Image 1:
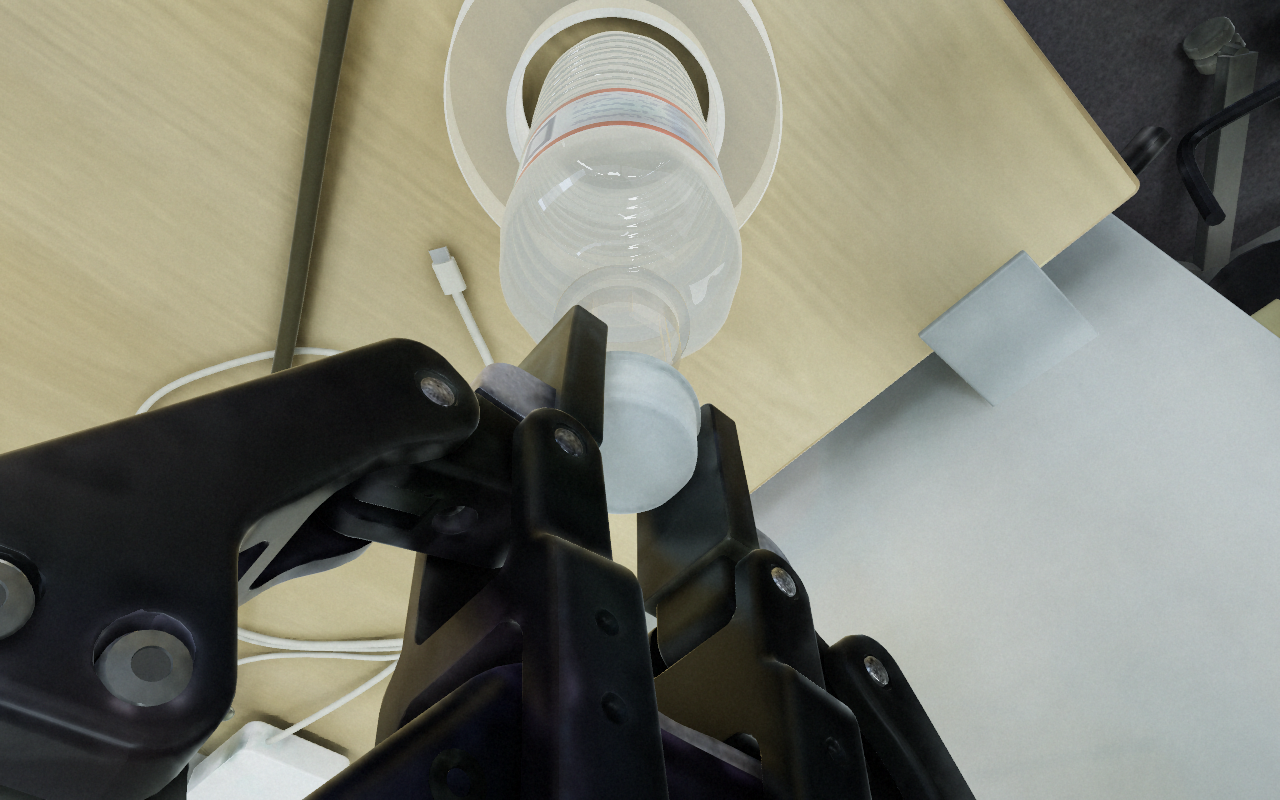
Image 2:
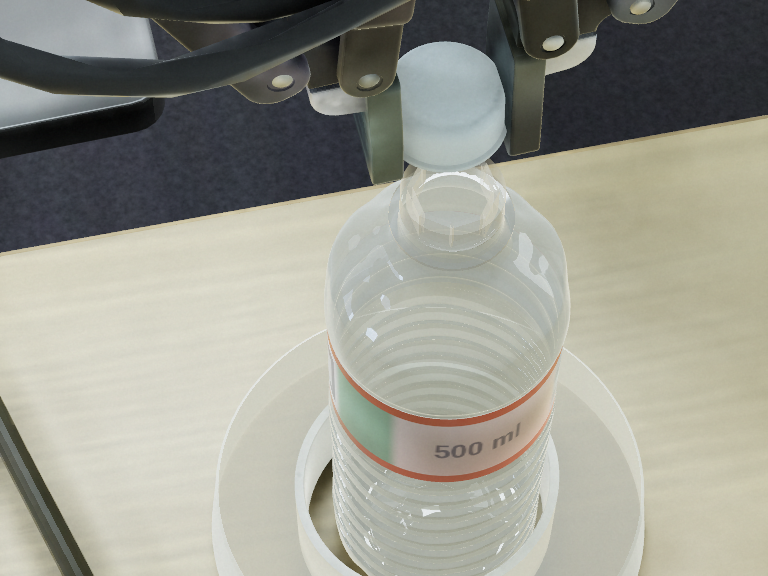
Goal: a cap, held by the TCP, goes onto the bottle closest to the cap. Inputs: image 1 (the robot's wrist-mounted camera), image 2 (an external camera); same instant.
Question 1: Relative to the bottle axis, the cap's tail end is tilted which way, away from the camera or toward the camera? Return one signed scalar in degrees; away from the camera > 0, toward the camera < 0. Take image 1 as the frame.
1

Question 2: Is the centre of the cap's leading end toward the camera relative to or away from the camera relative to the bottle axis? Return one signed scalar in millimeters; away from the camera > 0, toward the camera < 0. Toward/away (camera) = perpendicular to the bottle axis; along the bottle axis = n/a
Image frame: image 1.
-3.1

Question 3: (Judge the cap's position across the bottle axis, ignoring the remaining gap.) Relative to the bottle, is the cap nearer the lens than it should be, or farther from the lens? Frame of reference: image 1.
Nearer

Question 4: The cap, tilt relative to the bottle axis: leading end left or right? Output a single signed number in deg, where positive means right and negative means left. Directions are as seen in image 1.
2

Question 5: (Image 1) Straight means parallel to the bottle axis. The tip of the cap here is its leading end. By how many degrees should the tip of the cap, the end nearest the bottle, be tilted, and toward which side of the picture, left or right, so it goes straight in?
2° to the left

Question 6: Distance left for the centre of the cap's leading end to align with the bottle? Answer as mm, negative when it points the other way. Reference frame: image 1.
-0.3
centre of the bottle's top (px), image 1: [622, 355]
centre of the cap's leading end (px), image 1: [621, 417]
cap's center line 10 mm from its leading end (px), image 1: [619, 452]
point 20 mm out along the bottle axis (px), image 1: [622, 410]
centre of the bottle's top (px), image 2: [453, 189]
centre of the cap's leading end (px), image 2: [444, 118]
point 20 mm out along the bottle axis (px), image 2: [455, 140]
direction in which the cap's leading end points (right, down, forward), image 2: [0.01, 0.48, 0.88]
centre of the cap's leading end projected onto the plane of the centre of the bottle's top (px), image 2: [441, 183]
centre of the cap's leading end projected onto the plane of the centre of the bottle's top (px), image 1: [620, 343]
